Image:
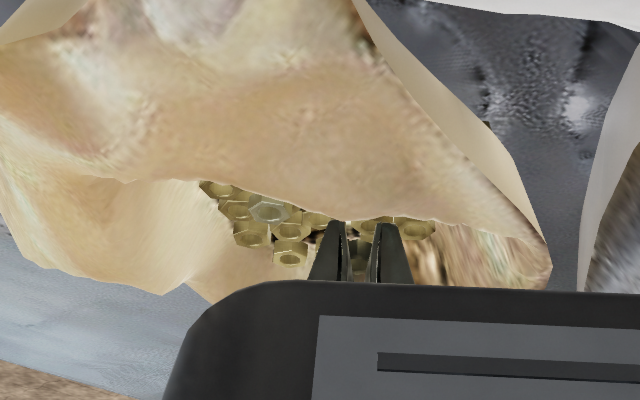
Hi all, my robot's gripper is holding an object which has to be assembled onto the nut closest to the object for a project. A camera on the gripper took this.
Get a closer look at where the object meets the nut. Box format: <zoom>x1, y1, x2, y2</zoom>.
<zoom>280, 140, 460, 320</zoom>
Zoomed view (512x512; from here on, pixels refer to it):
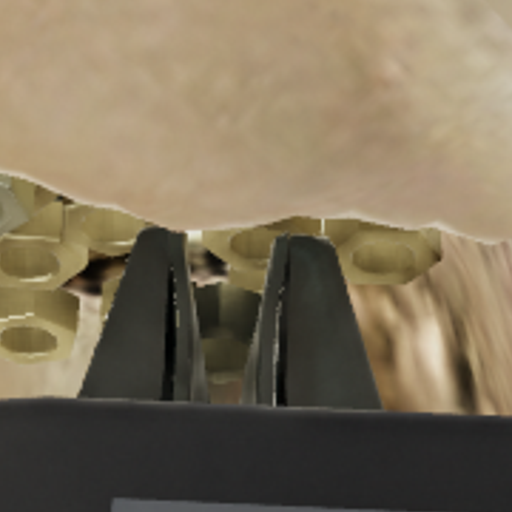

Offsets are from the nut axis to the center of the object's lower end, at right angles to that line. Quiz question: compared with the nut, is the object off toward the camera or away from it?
Toward it

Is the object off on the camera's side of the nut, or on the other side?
the camera's side

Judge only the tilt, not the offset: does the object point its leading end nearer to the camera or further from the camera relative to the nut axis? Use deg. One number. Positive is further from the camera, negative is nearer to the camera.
0

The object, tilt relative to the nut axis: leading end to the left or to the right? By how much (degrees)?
0 degrees
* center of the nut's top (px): x=113, y=228
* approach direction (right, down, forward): [0.05, -0.83, 0.56]
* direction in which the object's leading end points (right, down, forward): [0.05, -0.83, 0.55]
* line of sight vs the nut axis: 58 degrees
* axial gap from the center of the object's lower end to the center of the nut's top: 0.9 cm
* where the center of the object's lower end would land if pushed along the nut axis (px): x=222, y=210
